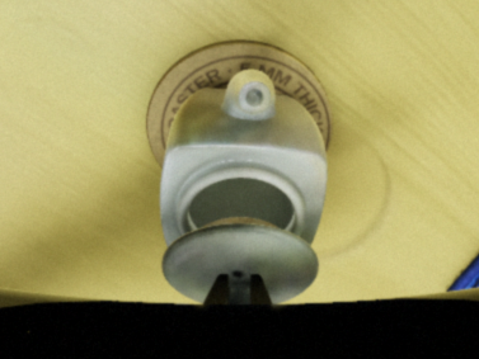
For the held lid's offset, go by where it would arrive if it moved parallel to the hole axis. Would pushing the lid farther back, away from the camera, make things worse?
Yes
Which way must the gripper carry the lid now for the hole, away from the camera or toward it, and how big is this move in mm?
Toward the camera, 7 mm.
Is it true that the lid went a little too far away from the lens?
Yes
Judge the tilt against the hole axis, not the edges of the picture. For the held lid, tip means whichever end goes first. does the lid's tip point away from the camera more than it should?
no
